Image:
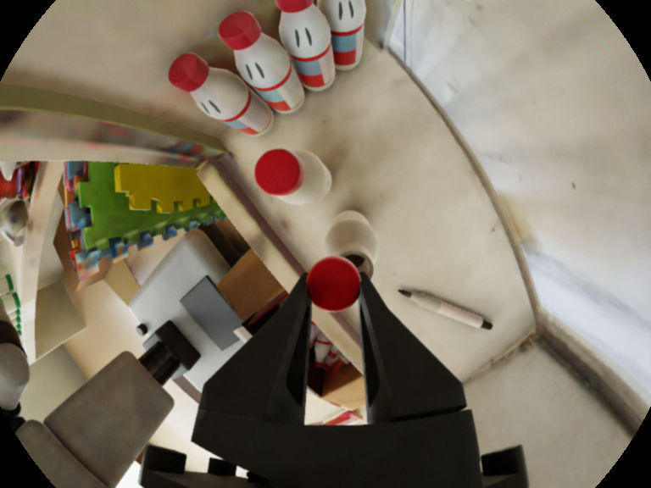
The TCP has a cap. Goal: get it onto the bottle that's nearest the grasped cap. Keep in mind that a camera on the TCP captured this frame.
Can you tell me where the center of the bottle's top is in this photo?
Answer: (353,270)
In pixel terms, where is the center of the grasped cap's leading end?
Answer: (334,281)
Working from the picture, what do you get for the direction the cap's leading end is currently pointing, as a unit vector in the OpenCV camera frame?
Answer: [0.05, 0.01, 1.00]
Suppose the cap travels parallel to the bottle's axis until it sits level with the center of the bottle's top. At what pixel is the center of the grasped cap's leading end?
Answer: (335,274)
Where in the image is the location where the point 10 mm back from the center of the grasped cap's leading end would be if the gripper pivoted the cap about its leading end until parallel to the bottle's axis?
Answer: (333,289)
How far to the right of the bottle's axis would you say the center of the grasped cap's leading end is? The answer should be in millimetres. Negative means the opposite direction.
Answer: -9
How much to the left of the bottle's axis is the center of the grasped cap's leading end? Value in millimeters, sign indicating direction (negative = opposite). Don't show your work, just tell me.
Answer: 9
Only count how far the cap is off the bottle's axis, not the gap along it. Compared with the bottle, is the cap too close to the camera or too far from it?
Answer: Too far
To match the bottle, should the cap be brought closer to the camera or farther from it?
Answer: Closer
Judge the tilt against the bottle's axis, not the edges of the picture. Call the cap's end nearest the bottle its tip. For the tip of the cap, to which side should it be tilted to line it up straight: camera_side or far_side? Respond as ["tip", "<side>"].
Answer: ["tip", "camera_side"]
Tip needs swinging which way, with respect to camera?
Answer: Toward the camera.
